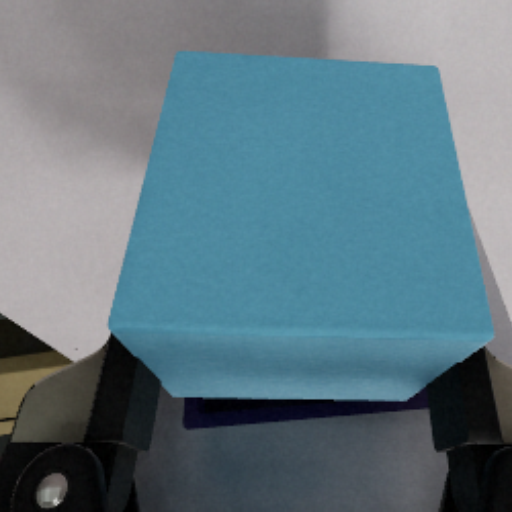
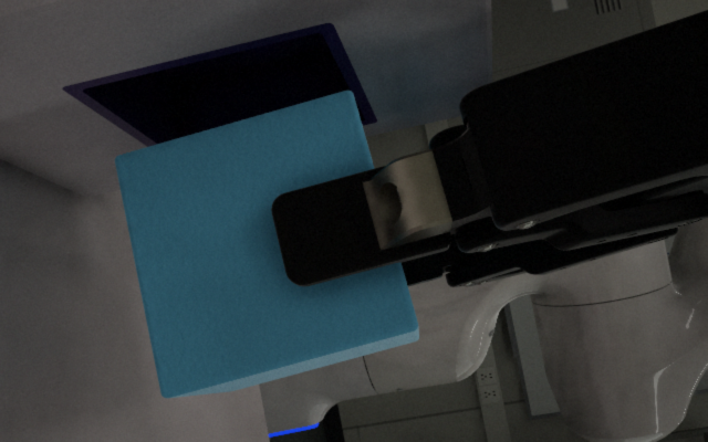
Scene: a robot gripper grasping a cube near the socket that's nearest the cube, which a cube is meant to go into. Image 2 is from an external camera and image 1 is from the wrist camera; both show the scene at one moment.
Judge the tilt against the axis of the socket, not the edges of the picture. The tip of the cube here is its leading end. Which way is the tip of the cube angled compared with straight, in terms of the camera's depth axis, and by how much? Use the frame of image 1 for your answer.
Away from the camera, 6°
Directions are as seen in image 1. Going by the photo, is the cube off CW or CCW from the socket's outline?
It's off 5° CW.
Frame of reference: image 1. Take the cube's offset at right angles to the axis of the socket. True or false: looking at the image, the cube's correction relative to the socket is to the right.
True
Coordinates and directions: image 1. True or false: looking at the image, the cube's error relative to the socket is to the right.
False
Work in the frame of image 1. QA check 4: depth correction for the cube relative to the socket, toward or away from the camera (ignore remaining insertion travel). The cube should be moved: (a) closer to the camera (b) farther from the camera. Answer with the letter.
b
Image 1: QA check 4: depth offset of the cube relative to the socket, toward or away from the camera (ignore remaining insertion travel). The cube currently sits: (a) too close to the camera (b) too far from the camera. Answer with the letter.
a
